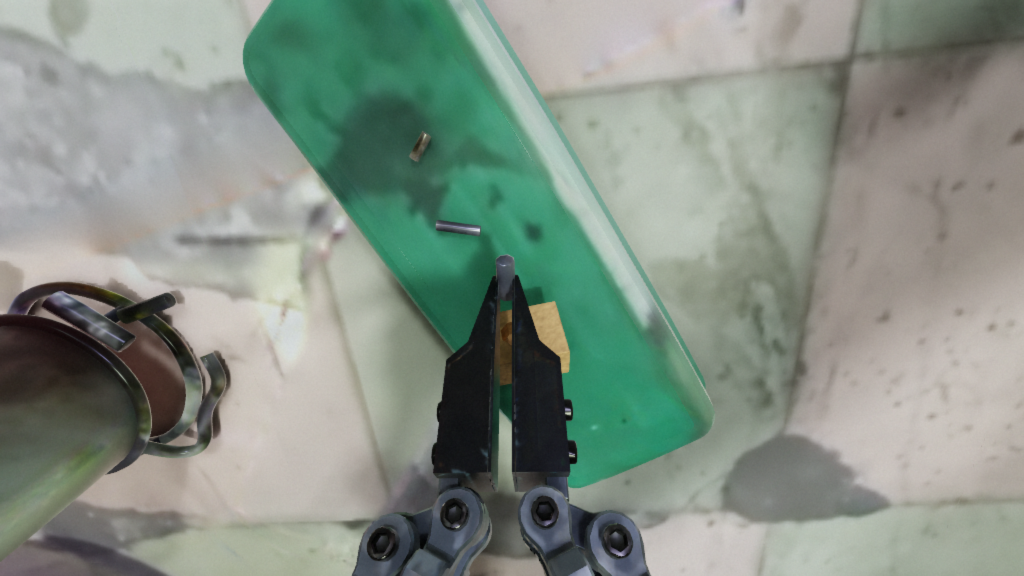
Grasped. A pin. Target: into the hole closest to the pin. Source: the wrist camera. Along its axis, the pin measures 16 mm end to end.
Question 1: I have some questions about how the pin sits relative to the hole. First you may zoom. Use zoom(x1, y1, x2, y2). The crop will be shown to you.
zoom(430, 230, 590, 390)
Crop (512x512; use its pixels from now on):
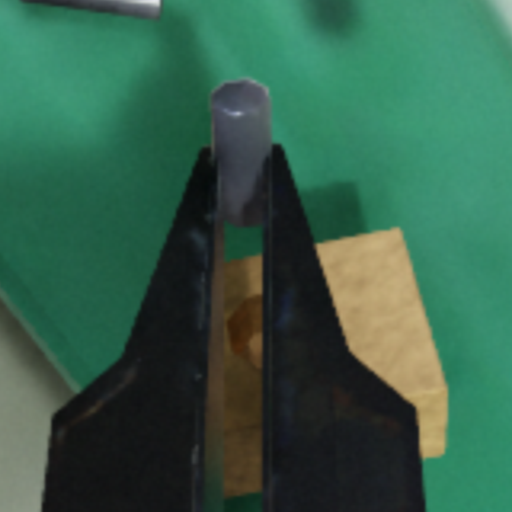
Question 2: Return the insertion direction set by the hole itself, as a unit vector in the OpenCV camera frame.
[0.10, 0.60, 0.79]
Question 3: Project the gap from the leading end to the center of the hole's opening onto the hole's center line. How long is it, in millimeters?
28.8 mm
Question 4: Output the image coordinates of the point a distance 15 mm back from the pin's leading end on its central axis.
(240, 100)
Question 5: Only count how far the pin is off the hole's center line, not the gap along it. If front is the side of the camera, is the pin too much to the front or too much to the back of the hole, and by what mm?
Too much to the front, 2.6 mm.
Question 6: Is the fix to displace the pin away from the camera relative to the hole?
Yes
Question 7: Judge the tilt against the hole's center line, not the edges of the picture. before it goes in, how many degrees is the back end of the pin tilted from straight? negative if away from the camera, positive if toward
-5°
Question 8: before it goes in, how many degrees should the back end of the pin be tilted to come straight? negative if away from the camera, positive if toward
+5°
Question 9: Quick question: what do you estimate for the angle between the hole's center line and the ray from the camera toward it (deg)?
31 deg
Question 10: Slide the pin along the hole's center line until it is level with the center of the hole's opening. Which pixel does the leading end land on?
(271, 348)
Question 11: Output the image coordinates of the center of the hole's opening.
(272, 329)
